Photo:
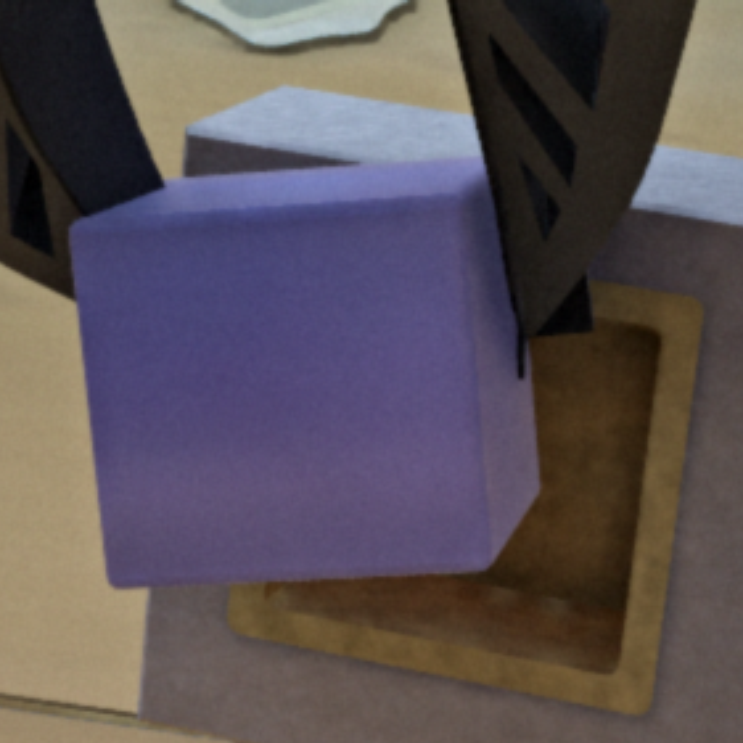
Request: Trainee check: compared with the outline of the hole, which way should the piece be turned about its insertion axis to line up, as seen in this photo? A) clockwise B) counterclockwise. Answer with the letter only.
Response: A
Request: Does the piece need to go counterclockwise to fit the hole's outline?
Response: No
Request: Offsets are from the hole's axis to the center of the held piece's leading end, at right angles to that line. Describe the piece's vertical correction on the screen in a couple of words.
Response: Move it down
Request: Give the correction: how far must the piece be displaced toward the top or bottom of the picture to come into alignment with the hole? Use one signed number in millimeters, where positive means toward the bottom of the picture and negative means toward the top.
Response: +12 mm
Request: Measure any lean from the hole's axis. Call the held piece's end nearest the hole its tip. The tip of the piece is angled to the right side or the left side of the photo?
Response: It is angled to the left side.
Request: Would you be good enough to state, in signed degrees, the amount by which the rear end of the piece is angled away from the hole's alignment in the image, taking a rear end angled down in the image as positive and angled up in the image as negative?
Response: -3°
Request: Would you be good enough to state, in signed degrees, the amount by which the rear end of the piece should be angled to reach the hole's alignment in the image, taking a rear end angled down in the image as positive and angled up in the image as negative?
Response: +3°
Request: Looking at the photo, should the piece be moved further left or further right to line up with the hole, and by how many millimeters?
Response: Further right, 8 mm
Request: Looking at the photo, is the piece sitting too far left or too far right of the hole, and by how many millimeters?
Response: Too far left, 8 mm
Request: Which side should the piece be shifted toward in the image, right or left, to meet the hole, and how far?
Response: Right, 8 mm
